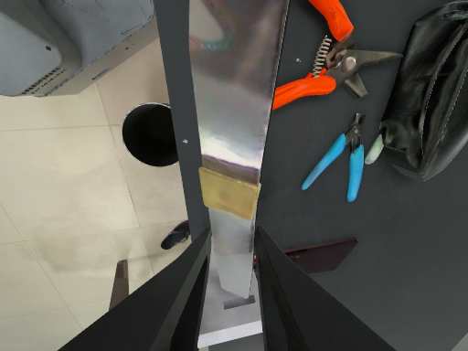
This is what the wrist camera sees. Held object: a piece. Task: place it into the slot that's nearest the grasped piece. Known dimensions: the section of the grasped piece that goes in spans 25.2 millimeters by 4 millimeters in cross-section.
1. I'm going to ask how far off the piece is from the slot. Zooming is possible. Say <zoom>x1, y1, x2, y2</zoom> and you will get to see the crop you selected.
<zoom>170, 181, 340, 351</zoom>
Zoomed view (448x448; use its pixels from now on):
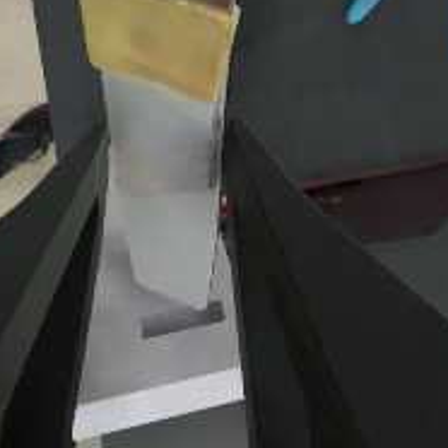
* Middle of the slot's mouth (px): [182, 318]
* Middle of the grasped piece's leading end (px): [169, 291]
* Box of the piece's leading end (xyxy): [136, 271, 204, 312]
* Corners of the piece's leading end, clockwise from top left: [141, 271], [204, 299], [200, 312], [136, 283]
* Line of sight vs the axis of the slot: 31°
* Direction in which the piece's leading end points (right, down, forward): [0.01, 0.77, 0.63]
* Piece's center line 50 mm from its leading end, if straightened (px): [160, 179]
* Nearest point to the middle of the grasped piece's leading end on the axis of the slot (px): [180, 290]
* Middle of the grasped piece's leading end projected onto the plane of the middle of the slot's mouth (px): [172, 319]

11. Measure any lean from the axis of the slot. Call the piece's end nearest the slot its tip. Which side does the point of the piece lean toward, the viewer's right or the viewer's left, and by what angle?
The viewer's left, 2°

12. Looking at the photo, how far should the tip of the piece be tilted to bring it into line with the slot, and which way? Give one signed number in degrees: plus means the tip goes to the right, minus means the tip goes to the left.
2°

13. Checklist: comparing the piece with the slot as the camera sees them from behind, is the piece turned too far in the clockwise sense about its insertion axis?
Yes

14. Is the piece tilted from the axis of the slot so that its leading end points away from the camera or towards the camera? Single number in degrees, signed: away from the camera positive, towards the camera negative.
14

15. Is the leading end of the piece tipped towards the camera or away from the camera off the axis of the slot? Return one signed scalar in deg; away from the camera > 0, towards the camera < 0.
14

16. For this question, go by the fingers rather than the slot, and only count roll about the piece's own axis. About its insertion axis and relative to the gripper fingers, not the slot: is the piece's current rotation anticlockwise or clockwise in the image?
clockwise
